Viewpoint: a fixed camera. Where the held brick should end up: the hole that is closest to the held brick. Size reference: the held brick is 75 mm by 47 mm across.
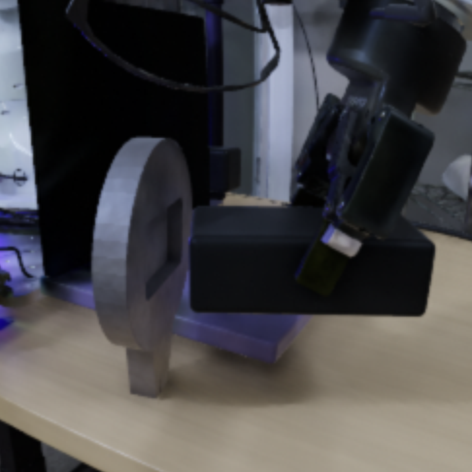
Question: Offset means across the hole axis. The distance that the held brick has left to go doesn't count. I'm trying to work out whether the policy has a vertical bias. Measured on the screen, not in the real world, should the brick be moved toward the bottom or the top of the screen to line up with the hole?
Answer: Top
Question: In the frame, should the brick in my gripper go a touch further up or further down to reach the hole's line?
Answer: up
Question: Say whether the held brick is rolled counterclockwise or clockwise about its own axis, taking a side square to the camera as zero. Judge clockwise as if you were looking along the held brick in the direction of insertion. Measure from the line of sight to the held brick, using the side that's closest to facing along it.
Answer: Counterclockwise
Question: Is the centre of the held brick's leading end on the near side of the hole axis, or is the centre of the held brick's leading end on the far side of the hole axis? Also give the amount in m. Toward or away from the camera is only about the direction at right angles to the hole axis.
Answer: Unclear from this view: probably between 0.0210 m to the near side and 0.0030 m to the near side. A closer look or another angle would help.
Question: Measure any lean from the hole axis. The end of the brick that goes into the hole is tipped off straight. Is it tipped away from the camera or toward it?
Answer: toward
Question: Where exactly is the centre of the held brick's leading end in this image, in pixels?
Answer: (191, 255)
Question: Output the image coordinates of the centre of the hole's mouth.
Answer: (165, 245)
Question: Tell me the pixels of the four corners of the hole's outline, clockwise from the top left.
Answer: (145, 224), (182, 195), (181, 261), (145, 303)
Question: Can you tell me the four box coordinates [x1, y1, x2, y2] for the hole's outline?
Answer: [145, 195, 182, 303]
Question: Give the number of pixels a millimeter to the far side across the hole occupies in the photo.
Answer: 0.4
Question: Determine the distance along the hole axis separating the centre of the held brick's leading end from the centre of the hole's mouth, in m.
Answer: 0.0188 m
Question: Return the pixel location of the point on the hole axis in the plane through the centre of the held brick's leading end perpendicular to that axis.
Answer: (194, 248)
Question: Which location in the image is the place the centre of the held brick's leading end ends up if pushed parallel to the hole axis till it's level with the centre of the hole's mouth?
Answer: (162, 252)
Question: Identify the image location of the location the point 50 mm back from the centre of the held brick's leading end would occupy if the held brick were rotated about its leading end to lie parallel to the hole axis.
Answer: (270, 265)
